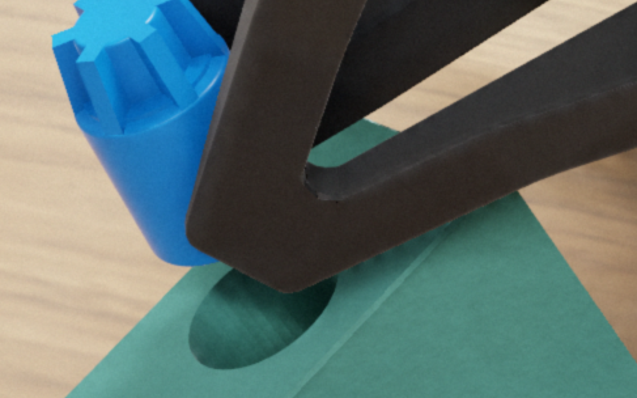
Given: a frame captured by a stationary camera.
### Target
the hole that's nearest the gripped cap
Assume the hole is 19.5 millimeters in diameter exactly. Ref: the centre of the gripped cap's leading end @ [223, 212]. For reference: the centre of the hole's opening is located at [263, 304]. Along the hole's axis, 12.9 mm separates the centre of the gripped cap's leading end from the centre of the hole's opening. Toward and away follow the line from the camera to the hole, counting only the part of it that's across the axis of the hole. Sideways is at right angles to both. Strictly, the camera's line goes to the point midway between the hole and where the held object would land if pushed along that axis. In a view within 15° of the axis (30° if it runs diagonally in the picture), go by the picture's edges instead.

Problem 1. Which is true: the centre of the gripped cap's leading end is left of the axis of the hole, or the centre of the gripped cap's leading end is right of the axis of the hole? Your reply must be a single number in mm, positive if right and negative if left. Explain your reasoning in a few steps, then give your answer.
Leading end at [223, 212], hole at [263, 304]
Gap along the axis ≈ 12.9 mm
Pushed straight in, it lands at [282, 290]
Its miss has a component of 23.3 px right
Scale that way ≈ 8.94 px/mm
Offset = 23.3 / 8.94 = 2.6 mm
=> 2.6
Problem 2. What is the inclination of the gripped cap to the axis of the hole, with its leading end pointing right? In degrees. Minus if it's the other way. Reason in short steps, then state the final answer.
Leading end at [223, 212]
20 mm back along its center line: [148, 77]
If it were straight, that would be at [128, 86]
The difference has a component of 21.2 px right
At about 9.31 px/mm, that's 21.2 / 9.31 = 2.3 mm
Its back end leans asin(2.3 / 20) = 7° that way, so its leading end points left
=> -7
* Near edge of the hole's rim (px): [292, 342]
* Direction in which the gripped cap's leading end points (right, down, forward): [0.37, 0.75, 0.55]
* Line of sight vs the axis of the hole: 57°
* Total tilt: 7°
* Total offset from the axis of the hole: 2.6 mm
